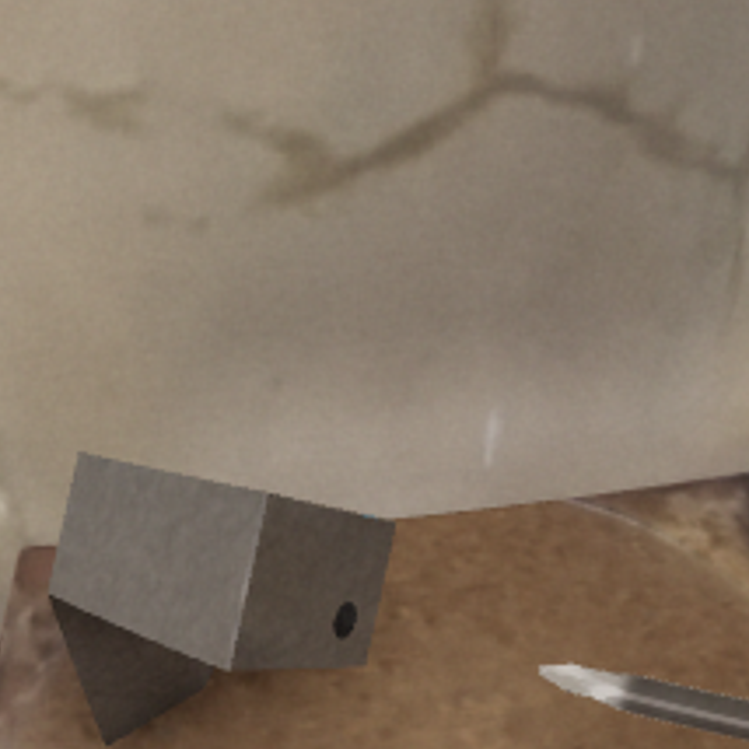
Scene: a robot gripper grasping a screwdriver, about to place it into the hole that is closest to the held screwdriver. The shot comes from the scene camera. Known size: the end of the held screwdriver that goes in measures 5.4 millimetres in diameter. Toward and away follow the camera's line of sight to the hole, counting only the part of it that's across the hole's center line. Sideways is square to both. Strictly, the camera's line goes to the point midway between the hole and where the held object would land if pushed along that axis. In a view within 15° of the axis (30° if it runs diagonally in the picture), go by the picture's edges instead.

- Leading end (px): [540, 670]
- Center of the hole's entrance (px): [345, 620]
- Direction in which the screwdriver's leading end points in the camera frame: [-0.75, -0.08, 0.66]
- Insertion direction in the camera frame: [-0.75, -0.05, 0.66]
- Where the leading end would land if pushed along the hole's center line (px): [339, 617]
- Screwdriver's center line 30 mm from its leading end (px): [737, 718]
